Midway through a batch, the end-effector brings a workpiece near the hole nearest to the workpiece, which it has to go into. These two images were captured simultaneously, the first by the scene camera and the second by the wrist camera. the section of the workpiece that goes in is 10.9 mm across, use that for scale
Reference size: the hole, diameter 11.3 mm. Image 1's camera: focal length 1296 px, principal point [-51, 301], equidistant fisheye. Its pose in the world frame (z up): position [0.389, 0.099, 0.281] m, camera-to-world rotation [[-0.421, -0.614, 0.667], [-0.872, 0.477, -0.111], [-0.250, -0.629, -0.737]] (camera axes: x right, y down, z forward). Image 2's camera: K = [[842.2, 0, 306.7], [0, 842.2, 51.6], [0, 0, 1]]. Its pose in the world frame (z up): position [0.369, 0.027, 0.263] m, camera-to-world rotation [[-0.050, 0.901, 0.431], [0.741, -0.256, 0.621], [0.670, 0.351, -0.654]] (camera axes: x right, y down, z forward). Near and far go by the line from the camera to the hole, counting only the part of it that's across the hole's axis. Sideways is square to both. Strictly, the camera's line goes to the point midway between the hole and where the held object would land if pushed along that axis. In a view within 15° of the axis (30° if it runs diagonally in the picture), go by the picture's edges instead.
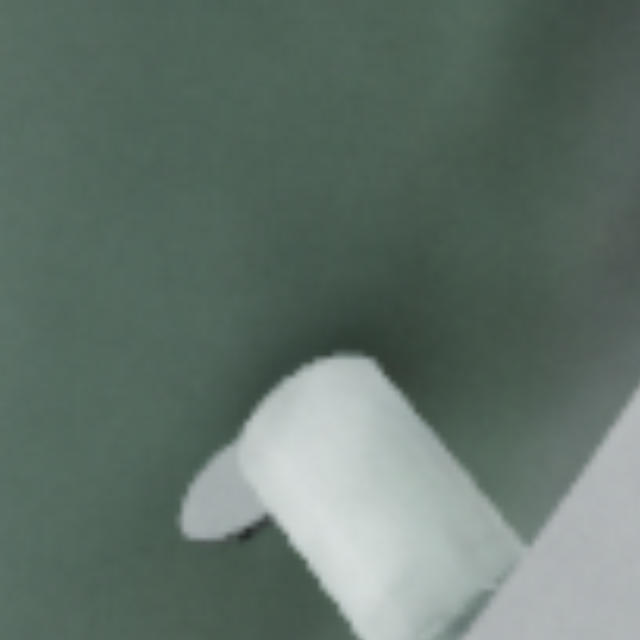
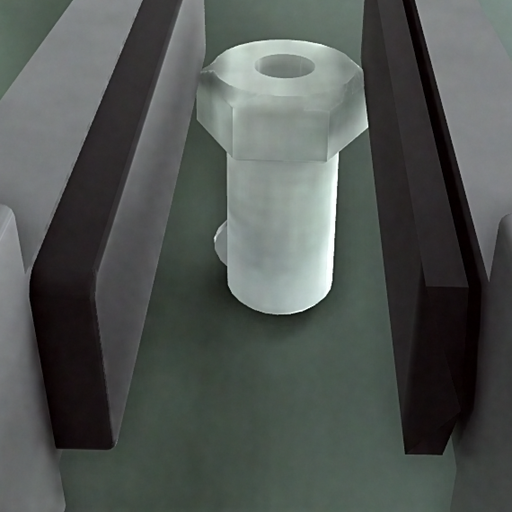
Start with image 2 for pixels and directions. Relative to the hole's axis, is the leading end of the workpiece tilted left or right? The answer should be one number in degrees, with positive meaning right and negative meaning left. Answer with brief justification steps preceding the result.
Leading end at [279, 283]
20 mm back along its center line: [283, 113]
If it were straight, that would be at [300, 128]
The difference has a component of 18.8 px left
At about 10.51 px/mm, that's 18.8 / 10.51 = 1.8 mm
Its rear end leans asin(1.8 / 20) = 5° that way, so its leading end points right
=> +5
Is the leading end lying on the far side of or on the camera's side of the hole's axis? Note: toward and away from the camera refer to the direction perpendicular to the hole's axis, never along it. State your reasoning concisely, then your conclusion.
Image 2: leading end at [279, 283], hole at [263, 244]
Image 1: leading end at [303, 410], hole at [250, 486]
Let g be the gap along the axis, d the offset away from image 2's camera, and s the offset to the right in image 2
s ≈ 2.3 mm
In image 2 it looks -3.9 mm out along the axis: 0.74 g + 0.68 d - 0.01 s = -3.9
In image 1 it looks 5.7 mm across the axis (right is positive): -0.88 d - 0.48 s = 5.7
Solving: g = 1.9 mm, d = -7.7 mm
=> Camera's side
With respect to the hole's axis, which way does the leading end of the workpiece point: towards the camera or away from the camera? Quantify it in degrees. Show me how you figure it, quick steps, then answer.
Leading end at [279, 283]
20 mm back along its center line: [283, 113]
If it were straight, that would be at [300, 128]
The difference has a component of 14.8 px away from the camera
At about 5.94 px/mm, that's 14.8 / 5.94 = 2.5 mm
Its rear end leans asin(2.5 / 20) = 7° that way, so its leading end points towards the camera
=> 7 degrees towards
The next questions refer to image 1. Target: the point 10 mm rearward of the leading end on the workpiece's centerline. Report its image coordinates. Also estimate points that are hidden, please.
[392, 526]
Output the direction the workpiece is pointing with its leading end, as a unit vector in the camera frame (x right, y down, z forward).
[-0.41, -0.66, 0.63]
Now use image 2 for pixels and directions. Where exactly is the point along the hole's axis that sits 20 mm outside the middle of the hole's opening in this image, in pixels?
[281, 98]
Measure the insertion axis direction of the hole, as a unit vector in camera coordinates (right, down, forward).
[-0.12, 0.86, 0.49]
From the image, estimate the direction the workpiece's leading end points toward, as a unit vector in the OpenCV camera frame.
[-0.03, 0.92, 0.38]
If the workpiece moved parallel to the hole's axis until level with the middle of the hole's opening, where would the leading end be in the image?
[277, 296]
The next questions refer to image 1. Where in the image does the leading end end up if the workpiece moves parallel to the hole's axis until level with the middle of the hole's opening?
[286, 392]
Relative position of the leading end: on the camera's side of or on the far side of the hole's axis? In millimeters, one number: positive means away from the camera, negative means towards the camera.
-5.5
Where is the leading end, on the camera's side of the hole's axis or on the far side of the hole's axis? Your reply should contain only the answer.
Camera's side
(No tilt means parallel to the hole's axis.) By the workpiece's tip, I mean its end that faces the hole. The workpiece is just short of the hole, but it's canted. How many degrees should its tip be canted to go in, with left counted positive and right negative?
+4°
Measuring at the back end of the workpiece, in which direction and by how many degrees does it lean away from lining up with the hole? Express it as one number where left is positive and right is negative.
+4°
